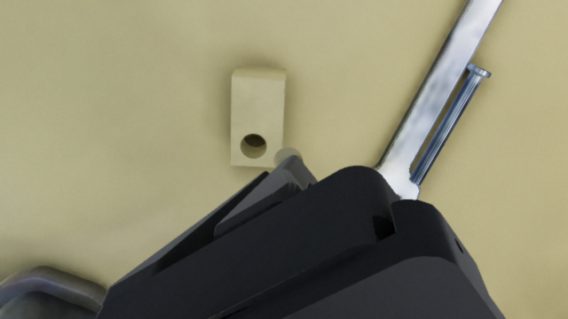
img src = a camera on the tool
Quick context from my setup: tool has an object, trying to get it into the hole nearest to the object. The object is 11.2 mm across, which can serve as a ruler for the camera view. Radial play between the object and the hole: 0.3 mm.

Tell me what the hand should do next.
Swing the object's tail end 6.2° to the left and 3.7° nearer to the camera, pivoting on its leading end. Shift the object 15 mm to the left and 7 mm further from the camera. Then slide it straight in.
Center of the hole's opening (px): (253, 146)
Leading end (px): (287, 159)
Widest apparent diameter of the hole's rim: 27 px
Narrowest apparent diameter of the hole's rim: 25 px
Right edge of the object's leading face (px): (302, 161)
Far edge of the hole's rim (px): (252, 158)
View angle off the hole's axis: 20.9°
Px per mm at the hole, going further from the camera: 2.1
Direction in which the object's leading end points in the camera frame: [-0.08, -0.44, 0.89]
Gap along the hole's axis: 29 mm
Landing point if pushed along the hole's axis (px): (288, 135)
